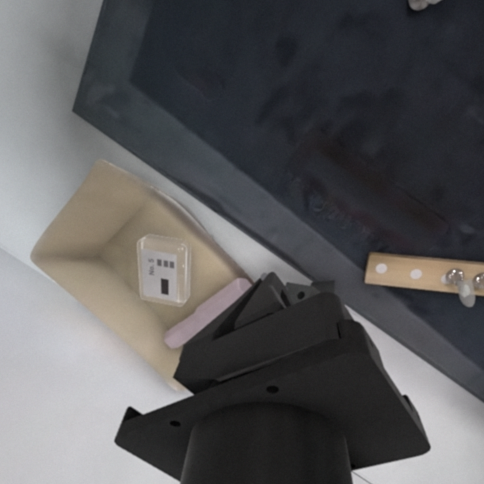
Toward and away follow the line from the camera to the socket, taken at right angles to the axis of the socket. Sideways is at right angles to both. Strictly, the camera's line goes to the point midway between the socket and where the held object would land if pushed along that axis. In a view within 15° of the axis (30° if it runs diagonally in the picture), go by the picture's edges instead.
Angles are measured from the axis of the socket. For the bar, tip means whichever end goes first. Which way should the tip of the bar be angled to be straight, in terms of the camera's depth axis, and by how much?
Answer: Toward the camera, 7°
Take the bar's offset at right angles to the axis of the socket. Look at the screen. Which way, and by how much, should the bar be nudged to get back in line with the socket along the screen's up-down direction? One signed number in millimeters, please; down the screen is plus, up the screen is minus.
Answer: -4 mm
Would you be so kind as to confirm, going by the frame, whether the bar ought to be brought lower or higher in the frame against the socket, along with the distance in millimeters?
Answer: Higher, 4 mm
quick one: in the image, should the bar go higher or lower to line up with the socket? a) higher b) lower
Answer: a
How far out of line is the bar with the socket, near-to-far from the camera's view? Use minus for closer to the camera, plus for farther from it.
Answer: +5 mm
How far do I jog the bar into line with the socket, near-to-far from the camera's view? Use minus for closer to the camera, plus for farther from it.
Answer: -5 mm
